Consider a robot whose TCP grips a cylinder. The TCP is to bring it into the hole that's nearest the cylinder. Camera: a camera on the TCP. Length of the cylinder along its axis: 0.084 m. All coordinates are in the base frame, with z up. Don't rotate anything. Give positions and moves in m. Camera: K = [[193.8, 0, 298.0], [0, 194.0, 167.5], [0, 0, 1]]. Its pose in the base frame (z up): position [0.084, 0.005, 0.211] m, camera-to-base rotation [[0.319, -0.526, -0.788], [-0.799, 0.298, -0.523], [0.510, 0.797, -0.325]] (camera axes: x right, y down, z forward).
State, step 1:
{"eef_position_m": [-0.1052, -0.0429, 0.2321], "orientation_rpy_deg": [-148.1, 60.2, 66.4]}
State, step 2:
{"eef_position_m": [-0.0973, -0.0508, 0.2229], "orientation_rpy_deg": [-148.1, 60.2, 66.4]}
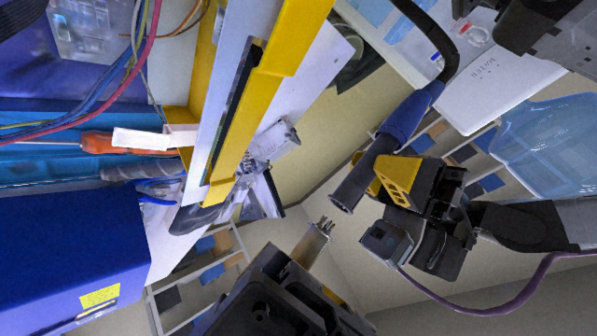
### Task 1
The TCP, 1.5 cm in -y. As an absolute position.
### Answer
[-0.0973, -0.0658, 0.2229]

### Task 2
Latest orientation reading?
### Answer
[-148.1, 60.2, 66.4]

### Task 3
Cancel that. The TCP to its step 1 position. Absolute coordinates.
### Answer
[-0.1052, -0.0429, 0.2321]
